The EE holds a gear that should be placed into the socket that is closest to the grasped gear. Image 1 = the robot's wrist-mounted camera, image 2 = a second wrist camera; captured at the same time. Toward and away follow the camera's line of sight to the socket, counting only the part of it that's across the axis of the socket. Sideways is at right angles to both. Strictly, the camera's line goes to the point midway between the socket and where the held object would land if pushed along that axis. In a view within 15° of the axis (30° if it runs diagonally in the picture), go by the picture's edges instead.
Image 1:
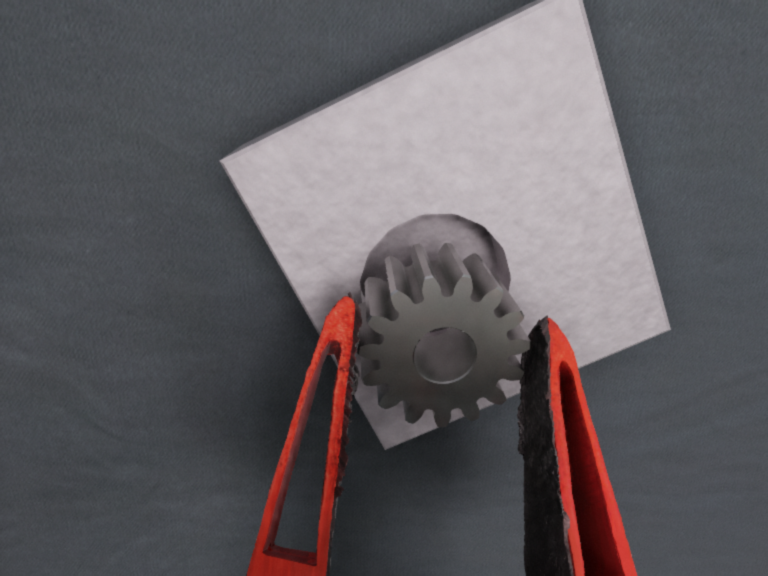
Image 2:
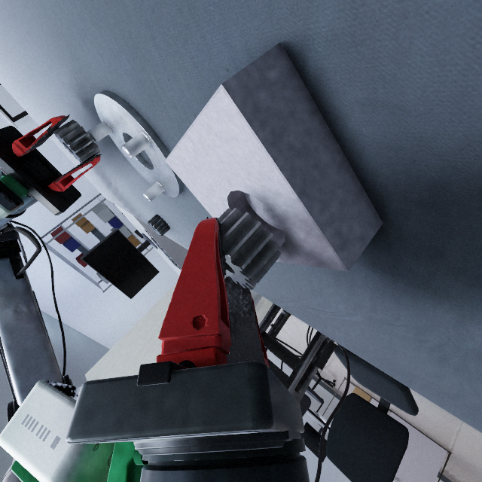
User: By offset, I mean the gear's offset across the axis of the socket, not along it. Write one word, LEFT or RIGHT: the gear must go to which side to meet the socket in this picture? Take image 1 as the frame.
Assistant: RIGHT
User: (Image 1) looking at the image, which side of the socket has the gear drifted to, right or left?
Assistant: left
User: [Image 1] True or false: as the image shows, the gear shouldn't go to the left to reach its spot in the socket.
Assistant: True
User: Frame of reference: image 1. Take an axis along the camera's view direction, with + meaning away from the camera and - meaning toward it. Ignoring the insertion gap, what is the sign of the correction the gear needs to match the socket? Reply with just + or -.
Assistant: -
